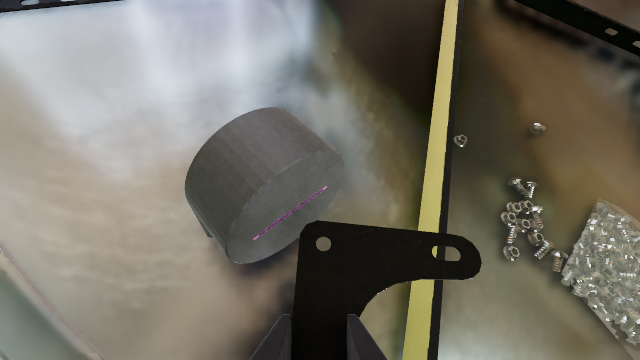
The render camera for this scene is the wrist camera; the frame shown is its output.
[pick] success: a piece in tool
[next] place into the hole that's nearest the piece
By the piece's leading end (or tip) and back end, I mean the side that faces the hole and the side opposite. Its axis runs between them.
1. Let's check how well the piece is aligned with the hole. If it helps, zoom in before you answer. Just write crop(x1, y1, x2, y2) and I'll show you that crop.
crop(250, 120, 490, 360)
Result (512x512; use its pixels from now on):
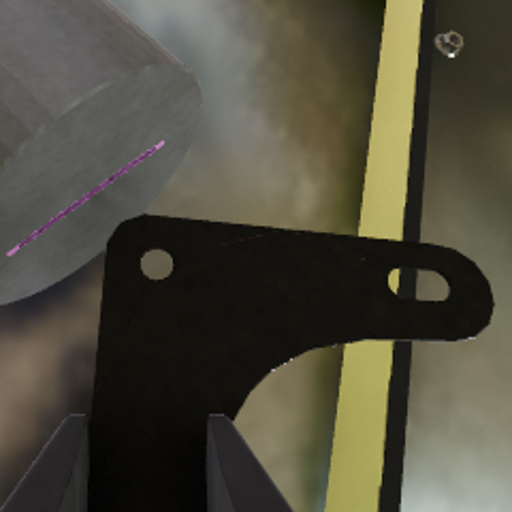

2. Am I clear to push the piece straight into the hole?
Yes. It's lined up and straight, so slide it straight in.
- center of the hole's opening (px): (91, 194)
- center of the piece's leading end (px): (120, 222)
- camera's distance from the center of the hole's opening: 13.2 cm
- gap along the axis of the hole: 9.3 mm
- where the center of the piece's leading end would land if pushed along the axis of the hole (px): (91, 192)
